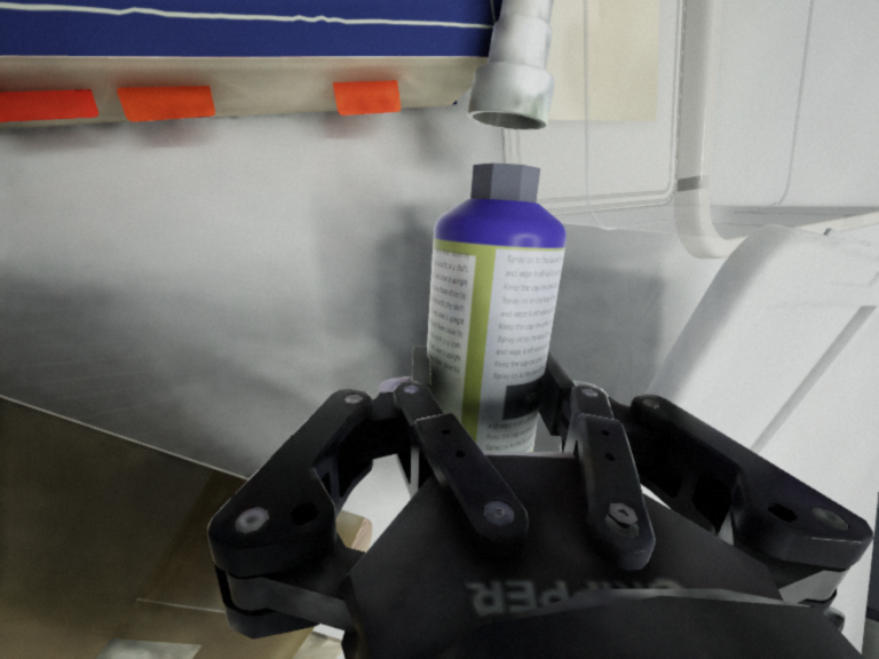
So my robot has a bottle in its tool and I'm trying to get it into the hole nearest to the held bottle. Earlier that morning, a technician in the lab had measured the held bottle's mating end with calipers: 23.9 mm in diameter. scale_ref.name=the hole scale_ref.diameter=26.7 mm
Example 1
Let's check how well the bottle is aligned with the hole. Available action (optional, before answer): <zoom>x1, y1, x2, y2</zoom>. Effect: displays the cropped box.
<zoom>370, 40, 730, 400</zoom>
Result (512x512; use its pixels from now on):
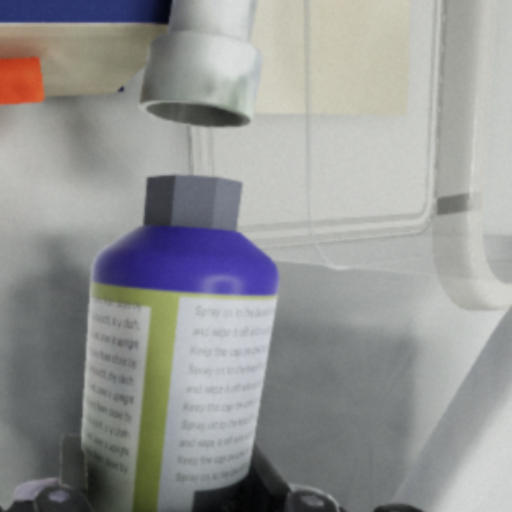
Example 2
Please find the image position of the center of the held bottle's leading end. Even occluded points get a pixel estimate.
[193, 182]
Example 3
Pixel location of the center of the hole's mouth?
[194, 115]
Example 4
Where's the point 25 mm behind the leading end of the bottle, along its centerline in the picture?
[182, 280]
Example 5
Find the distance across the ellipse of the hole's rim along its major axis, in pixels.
100 px
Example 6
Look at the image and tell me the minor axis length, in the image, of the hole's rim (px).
21 px
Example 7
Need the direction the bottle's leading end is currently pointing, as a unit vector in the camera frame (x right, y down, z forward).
[0.06, -0.95, -0.30]
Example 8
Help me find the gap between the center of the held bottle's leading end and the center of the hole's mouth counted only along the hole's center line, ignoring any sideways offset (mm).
17.8 mm
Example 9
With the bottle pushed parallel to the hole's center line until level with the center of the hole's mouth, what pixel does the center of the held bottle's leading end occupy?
[207, 104]
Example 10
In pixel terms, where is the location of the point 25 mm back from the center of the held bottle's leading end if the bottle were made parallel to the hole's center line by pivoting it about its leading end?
[175, 279]
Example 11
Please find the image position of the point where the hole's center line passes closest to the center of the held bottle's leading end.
[182, 184]
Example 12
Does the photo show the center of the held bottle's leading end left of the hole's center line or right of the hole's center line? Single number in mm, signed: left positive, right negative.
-2.9
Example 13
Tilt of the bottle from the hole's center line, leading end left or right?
left
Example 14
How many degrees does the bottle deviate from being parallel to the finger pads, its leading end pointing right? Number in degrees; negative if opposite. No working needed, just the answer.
1.0
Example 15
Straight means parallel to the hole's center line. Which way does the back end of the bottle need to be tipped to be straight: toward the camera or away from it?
The back end needs to be tipped away from the camera.
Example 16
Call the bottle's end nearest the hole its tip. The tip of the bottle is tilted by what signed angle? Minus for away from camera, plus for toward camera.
-2.2°
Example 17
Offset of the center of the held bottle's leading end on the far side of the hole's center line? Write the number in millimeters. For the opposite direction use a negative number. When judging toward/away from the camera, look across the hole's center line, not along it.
-14.1
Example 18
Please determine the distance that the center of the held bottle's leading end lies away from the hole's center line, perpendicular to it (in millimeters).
14.4 mm
